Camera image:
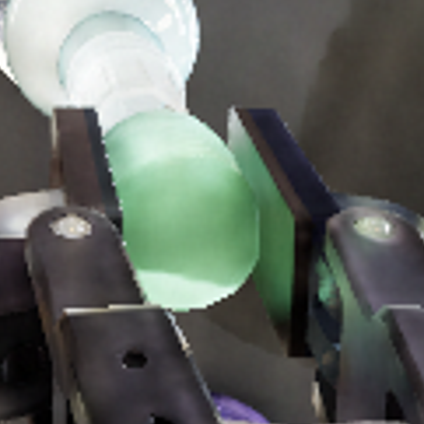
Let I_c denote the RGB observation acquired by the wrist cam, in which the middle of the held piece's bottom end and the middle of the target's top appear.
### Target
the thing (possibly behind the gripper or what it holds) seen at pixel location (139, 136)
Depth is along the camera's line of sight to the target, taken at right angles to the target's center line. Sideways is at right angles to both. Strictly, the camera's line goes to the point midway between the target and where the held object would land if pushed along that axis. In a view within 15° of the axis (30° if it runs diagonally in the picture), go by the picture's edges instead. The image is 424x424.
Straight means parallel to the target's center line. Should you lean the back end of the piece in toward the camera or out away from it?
away
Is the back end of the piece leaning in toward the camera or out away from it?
toward
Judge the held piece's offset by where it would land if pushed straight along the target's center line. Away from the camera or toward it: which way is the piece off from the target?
away
